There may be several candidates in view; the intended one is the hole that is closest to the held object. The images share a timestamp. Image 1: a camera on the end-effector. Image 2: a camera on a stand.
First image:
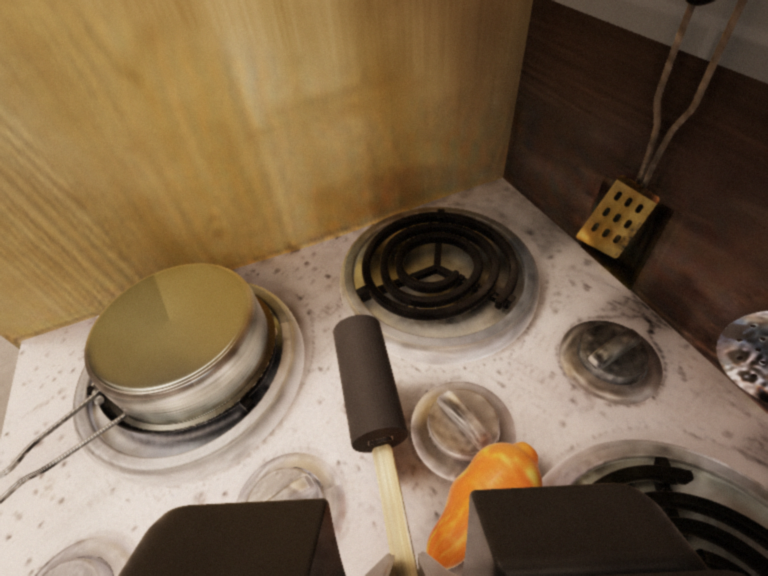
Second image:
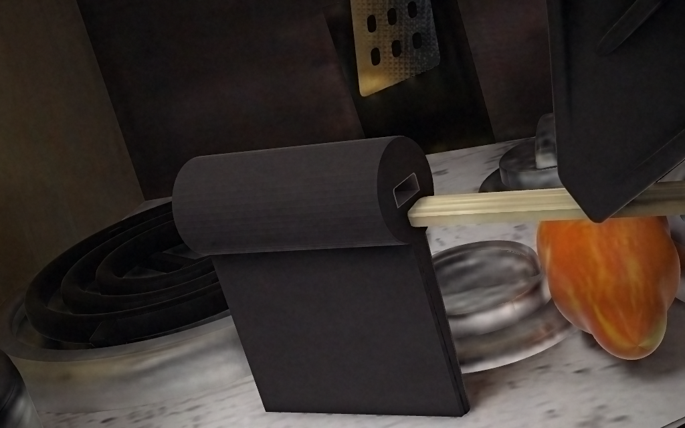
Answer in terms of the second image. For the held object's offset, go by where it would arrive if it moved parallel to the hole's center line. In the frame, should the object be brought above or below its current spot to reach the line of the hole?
Above
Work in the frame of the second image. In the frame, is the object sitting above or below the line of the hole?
Below
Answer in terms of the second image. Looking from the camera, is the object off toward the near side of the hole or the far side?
Far side
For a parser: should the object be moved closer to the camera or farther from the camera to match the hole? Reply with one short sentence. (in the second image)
It should be moved closer to the camera.
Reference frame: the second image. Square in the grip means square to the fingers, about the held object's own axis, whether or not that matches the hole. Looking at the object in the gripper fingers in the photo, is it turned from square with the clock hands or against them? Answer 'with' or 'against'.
against
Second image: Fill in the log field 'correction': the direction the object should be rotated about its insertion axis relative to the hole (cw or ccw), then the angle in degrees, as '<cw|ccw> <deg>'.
cw 8
